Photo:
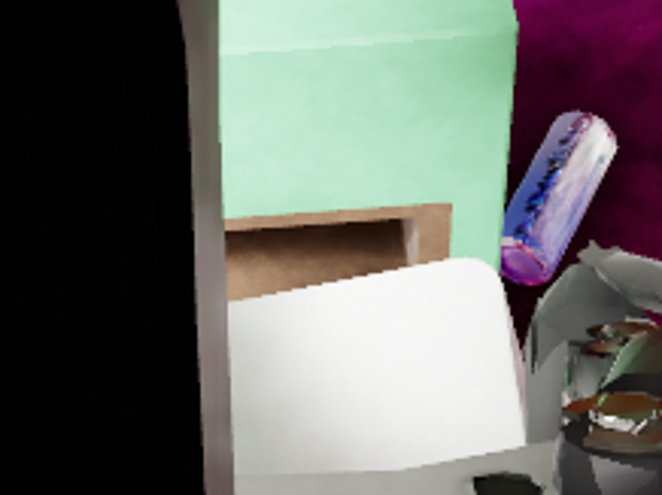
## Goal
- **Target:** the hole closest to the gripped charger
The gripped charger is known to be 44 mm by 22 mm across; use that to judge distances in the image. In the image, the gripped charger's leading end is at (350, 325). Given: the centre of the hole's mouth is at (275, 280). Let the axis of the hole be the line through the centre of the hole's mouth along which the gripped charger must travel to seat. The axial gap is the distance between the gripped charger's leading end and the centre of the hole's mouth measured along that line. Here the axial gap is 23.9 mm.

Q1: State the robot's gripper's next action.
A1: Swing the gripped charger's tail end 8.3° towards the camera, pivoting on its leading end. Turn it 13.0° clockwise, as seen from its tail end. Move the gripped charger 10.6 mm left and 14.1 mm away from the camera. Then slide it straight in.
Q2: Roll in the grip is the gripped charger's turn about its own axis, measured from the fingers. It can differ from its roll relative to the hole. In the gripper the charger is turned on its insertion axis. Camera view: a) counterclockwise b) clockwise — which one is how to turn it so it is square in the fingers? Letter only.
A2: b
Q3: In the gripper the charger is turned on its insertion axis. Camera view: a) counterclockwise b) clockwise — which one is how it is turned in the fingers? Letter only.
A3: a
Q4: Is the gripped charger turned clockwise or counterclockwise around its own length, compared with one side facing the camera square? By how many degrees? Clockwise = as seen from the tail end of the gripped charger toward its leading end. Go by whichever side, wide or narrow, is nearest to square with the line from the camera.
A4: Counterclockwise, 11.5°
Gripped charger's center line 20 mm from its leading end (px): (360, 452)
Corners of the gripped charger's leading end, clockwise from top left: (186, 309), (482, 250), (507, 340), (236, 390)
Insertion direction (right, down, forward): [-0.04, -0.73, 0.68]
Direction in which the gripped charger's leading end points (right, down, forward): [-0.03, -0.82, 0.57]
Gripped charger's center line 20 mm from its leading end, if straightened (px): (362, 439)
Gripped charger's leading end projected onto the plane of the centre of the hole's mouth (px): (339, 209)
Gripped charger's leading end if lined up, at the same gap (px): (281, 396)
